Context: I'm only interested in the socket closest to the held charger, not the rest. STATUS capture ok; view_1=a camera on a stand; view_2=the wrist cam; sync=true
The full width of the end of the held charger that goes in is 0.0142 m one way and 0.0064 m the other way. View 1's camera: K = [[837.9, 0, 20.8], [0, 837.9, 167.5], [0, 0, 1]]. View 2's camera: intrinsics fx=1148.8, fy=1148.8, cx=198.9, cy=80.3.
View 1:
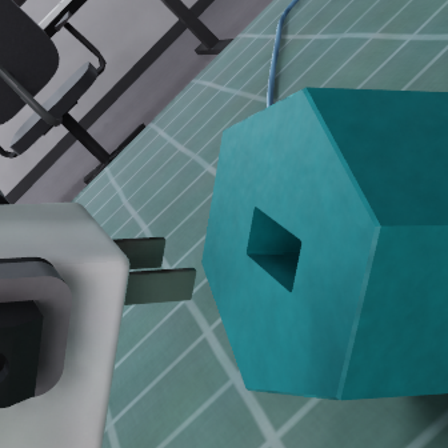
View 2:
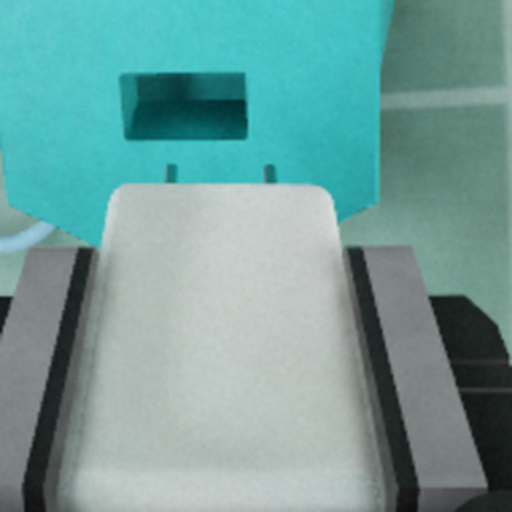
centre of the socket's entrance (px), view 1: [272, 248]
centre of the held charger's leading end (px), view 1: [177, 267]
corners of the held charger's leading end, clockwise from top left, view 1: [163, 235], [198, 270], [192, 301], [158, 264]
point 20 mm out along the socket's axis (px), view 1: [181, 249]
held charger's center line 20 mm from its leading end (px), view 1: [79, 273]
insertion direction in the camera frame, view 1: [0.97, 0.01, 0.24]
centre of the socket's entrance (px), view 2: [183, 107]
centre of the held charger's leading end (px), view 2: [220, 184]
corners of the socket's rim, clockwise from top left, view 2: [118, 73], [245, 71], [248, 140], [124, 141]
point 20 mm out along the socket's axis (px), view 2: [169, 168]
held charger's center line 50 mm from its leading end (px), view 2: [220, 447]
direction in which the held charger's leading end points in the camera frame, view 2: [0.02, -0.39, 0.92]
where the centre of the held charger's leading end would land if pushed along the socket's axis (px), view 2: [231, 109]
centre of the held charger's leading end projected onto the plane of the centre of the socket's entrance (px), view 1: [290, 265]

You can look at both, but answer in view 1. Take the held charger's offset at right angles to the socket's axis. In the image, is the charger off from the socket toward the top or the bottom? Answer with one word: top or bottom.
bottom

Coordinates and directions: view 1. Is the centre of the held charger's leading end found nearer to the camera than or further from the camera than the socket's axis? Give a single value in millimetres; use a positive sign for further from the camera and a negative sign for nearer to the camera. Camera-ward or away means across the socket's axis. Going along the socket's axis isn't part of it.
-6.3

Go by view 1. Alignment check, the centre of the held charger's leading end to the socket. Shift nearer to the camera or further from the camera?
further

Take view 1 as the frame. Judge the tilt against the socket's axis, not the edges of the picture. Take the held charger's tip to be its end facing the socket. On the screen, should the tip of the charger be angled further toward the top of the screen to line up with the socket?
No

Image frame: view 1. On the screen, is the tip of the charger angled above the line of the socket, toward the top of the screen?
Yes

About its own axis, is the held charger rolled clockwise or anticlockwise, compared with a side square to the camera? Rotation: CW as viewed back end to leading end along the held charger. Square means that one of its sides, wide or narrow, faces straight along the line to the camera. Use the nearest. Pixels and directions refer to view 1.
clockwise

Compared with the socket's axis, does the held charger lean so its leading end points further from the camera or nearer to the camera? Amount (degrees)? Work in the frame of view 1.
further, 3 degrees

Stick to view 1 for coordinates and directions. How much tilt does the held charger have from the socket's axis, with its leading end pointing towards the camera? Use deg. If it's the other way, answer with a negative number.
-3

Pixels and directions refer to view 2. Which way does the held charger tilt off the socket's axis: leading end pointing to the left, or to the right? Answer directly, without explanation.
left
